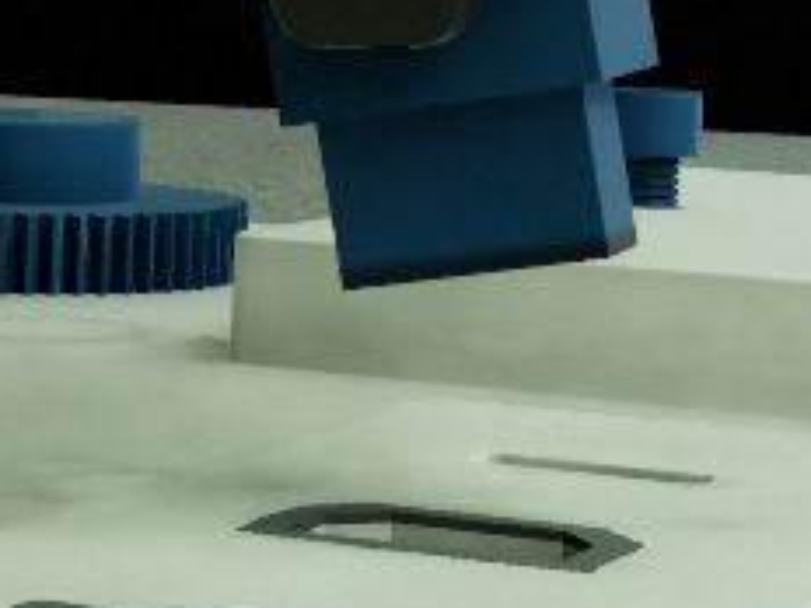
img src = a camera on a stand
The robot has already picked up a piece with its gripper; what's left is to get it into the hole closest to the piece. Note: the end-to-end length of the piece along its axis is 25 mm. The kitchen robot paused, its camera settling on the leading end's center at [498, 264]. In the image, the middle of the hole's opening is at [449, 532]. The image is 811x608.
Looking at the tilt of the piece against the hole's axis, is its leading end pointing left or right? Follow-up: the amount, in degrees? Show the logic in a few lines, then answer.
Leading end at [498, 264]
10 mm back along its center line: [472, 103]
If it were straight, that would be at [505, 101]
The difference has a component of 32.7 px left
At about 16.23 px/mm, that's 32.7 / 16.23 = 2.0 mm
Its upper end leans asin(2.0 / 10) = 12° that way, so its leading end points right
Final answer: 12° right
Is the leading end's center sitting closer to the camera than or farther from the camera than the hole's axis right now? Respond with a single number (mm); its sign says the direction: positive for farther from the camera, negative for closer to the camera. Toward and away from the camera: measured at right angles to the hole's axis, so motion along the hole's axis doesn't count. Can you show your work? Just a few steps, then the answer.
Leading end at [498, 264], hole at [449, 532]
Gap along the axis ≈ 16.7 mm
Pushed straight in, it lands at [487, 535]
Its miss has a component of 1.1 px closer to the camera
Scale that way ≈ 3.04 px/mm
Offset = 1.1 / 3.04 = 0.4 mm
Final answer: -0.4
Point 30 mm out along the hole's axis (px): [468, 46]
